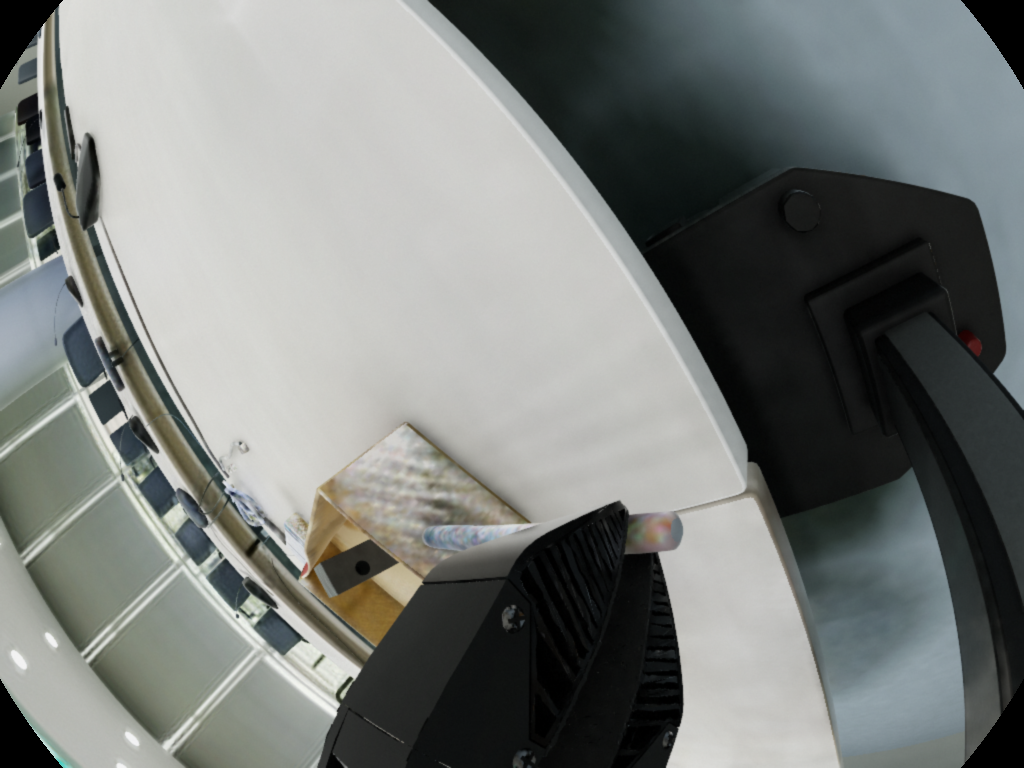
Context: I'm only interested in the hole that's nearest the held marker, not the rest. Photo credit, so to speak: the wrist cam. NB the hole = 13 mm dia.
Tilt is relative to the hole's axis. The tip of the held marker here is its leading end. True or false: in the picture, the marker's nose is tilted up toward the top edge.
True
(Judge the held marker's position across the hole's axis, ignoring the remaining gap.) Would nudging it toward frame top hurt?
No
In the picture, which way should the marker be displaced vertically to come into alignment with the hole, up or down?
Up
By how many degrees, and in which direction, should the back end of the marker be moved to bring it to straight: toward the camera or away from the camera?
6°, away from the camera
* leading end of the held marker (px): (430, 536)
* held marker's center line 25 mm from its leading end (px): (451, 537)
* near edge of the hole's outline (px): (356, 571)
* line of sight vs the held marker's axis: 24°
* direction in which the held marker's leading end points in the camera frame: [-0.57, 0.30, 0.76]
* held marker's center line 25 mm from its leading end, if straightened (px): (450, 525)
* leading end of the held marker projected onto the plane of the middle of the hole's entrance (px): (364, 570)
